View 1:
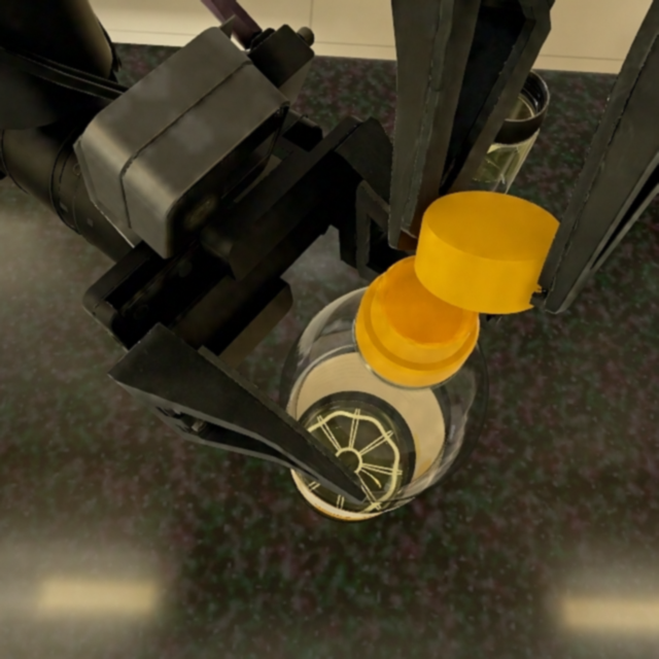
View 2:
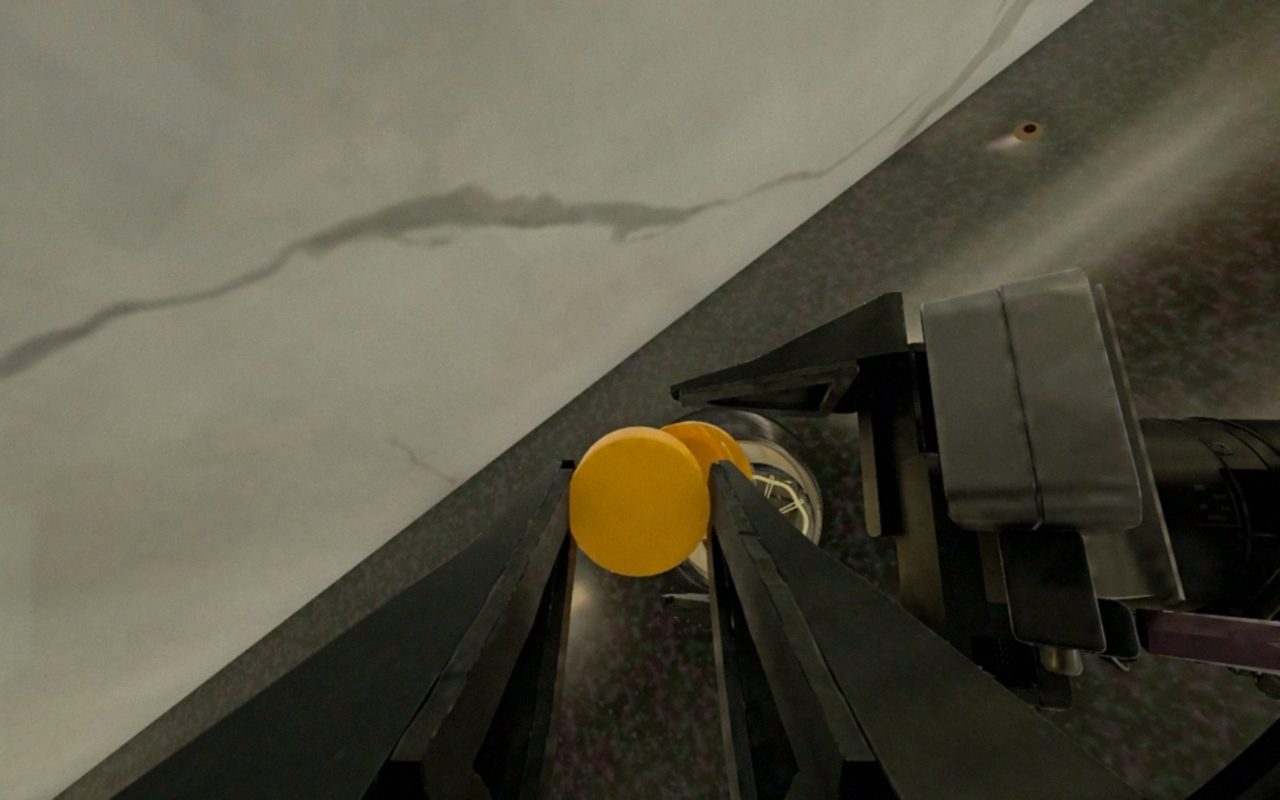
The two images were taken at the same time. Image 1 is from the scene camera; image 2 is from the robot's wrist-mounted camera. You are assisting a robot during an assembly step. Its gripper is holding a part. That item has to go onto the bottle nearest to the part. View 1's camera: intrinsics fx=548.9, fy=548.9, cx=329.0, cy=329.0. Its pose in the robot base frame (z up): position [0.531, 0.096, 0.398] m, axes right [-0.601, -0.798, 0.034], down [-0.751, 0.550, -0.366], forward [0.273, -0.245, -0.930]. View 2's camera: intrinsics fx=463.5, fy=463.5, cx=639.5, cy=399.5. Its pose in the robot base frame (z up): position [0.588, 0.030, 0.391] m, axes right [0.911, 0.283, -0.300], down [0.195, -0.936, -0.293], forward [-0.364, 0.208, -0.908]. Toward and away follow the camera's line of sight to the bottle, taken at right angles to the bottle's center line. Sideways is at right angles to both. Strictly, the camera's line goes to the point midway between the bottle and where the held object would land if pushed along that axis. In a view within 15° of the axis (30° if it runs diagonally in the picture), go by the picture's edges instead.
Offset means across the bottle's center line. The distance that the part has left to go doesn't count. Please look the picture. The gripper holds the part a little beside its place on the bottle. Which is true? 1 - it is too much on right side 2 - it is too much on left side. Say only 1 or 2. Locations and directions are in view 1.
1
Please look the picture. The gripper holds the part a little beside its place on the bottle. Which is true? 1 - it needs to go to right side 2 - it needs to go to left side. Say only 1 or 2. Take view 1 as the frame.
2
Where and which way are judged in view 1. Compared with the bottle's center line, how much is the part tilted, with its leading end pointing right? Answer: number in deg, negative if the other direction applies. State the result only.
13
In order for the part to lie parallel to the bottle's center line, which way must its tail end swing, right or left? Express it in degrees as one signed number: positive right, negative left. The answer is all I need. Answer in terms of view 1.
13
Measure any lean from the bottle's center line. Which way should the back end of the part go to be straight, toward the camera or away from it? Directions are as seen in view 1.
Toward the camera, by 24°.
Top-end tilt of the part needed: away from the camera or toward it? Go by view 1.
The top end needs tilting 24° toward the camera.
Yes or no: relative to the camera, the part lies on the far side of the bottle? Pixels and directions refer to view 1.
Yes
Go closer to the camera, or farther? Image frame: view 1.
Closer.
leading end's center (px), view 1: [480, 272]
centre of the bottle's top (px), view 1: [428, 299]
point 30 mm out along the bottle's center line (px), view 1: [460, 232]
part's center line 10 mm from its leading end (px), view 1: [490, 233]
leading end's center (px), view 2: [638, 491]
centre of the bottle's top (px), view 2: [680, 471]
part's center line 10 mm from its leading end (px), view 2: [638, 504]
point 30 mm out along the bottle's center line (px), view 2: [645, 446]
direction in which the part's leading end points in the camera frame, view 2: [0.01, -0.07, 1.00]
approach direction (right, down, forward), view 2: [0.30, 0.29, 0.91]
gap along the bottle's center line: 12.3 mm
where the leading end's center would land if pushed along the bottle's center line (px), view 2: [654, 496]
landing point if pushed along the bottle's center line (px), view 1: [465, 296]
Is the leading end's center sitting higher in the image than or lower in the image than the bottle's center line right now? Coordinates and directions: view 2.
lower
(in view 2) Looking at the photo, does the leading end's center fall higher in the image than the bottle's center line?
no
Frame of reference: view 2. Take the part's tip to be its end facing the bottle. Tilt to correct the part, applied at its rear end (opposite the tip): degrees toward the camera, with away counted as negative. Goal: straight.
-25°
